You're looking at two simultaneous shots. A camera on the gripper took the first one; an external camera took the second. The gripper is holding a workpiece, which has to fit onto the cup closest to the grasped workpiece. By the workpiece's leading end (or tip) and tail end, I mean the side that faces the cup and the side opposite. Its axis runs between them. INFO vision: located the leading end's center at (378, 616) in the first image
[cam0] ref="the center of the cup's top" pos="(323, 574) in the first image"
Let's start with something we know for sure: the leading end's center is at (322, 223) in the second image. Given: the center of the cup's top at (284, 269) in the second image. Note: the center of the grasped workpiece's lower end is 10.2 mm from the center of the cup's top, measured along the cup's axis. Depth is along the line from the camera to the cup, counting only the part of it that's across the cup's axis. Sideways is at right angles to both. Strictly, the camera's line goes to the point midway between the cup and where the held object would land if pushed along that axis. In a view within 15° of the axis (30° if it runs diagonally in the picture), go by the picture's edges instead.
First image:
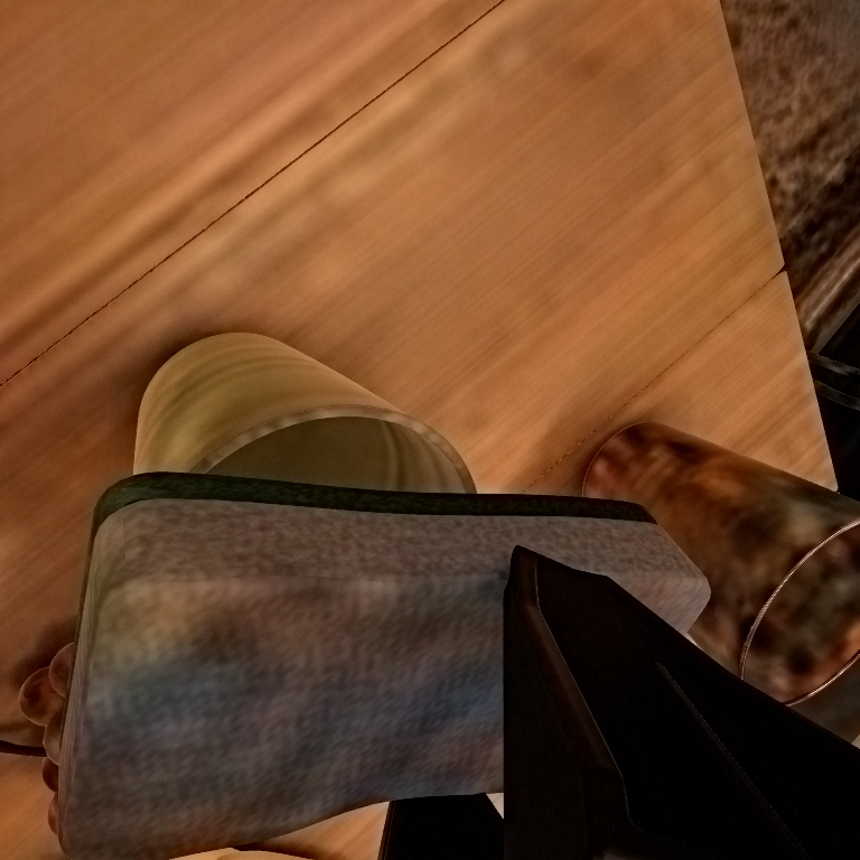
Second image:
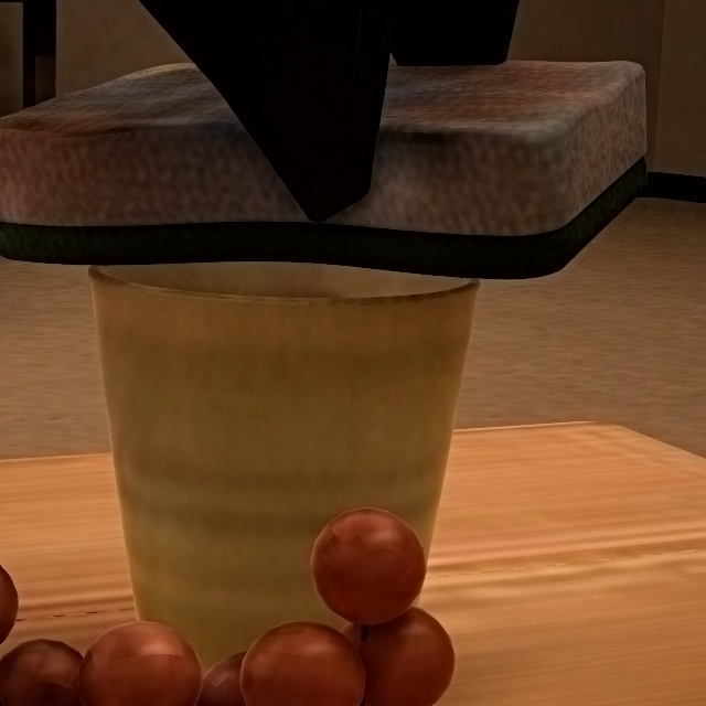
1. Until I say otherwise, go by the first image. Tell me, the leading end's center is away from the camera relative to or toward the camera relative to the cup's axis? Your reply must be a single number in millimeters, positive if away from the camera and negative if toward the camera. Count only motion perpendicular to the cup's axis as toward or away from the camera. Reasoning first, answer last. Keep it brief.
The first image: leading end at (378, 616), cup at (323, 574)
The second image: leading end at (322, 223), cup at (284, 269)
Let g be the gap along the axis, d the offset away from the first image's camera, and s the offset to the right in the first image
s ≈ 5.3 mm
In the first image it looks 13.2 mm out along the axis: 0.66 g + 0.75 d - 0.02 s = 13.2
In the second image it looks 9.1 mm out along the axis: 0.99 g - 0.13 d + 0.03 s = 9.1
Solving: g = 10.2 mm, d = 8.8 mm
Answer: 8.8

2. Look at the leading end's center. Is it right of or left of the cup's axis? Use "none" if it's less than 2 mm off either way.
Right

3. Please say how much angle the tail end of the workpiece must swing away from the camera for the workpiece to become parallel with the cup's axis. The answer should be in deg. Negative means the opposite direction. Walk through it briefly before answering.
If it were straight, the workpiece would be seen about 46° from end-on
It's seen about 52° from end-on
Its tail end leans 52 - 46 = 6° away from the camera, so its leading end points toward the camera
Answer: -6

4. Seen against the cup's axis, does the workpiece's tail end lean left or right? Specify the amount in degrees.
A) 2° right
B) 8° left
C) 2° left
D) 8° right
B
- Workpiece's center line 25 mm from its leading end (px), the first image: (419, 718)
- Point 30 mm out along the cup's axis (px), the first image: (378, 670)
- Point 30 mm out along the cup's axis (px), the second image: (289, 116)
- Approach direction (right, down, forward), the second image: [-0.04, 0.98, 0.18]
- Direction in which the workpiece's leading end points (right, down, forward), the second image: [0.08, 0.95, 0.31]
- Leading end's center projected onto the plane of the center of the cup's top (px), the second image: (320, 275)
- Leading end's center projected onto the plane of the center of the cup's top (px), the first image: (360, 587)
